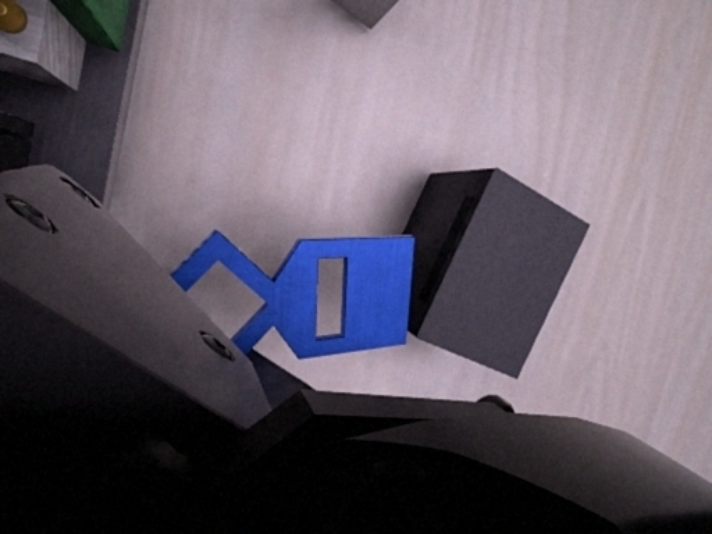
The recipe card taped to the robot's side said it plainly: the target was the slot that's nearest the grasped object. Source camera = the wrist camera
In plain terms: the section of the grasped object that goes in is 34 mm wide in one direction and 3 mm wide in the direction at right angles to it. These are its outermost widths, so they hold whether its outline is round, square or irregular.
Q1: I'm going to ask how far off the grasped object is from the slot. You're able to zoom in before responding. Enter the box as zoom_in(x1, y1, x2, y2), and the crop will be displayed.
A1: zoom_in(170, 40, 590, 460)
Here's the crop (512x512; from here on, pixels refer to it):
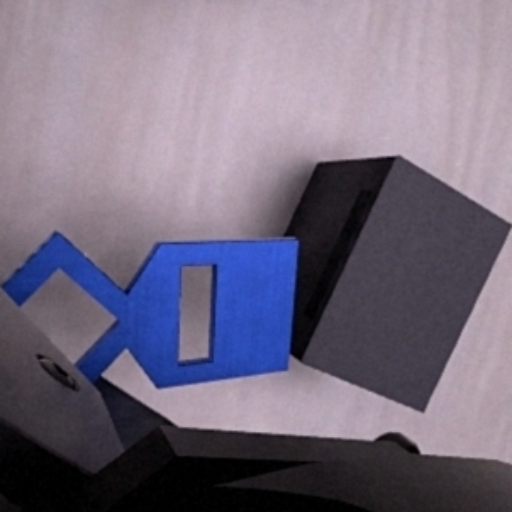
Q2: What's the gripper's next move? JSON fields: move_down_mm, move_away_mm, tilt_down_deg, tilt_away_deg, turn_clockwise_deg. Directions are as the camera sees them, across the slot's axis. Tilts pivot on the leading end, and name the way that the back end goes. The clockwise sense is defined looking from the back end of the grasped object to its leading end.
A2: {"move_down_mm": -17.2, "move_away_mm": 8.1, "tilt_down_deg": -24, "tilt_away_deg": 9, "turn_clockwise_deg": -2}
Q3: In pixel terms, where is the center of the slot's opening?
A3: [337, 253]
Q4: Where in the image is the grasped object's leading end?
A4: [290, 305]
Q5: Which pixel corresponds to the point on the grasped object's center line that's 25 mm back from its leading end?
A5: [197, 313]
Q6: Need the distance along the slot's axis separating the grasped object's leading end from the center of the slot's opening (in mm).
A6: 9.8
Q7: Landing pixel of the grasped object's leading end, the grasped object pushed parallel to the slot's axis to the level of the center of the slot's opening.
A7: [322, 319]
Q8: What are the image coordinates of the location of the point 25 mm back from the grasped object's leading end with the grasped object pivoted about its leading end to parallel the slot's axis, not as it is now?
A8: [203, 266]
